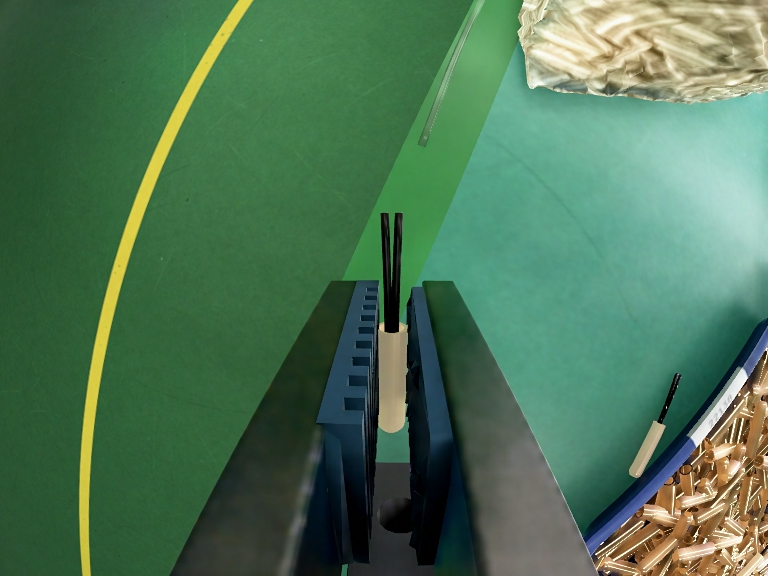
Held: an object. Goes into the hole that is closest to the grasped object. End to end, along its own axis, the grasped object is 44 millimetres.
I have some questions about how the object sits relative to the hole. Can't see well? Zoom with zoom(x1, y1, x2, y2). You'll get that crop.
zoom(190, 206, 560, 576)
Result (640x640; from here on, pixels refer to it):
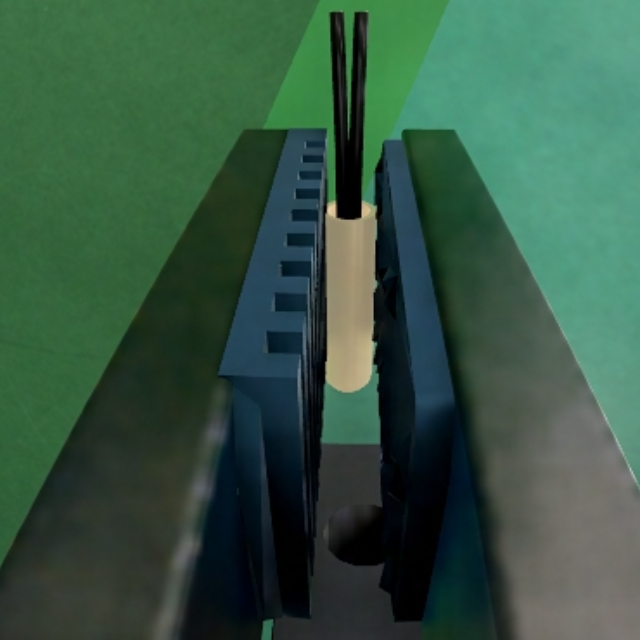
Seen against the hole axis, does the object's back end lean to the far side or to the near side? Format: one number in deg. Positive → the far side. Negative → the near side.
0
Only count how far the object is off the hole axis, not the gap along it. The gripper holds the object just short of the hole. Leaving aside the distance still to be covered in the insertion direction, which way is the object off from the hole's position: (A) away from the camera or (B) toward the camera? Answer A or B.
A
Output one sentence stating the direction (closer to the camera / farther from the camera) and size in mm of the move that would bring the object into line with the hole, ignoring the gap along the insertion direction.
Move it 3.1 mm closer to the camera.
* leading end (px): (347, 382)
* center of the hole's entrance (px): (364, 534)
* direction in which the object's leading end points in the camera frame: [0.00, 0.95, 0.31]
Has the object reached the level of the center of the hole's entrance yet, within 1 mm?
no
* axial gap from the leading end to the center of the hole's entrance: 25.8 mm
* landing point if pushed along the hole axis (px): (345, 517)
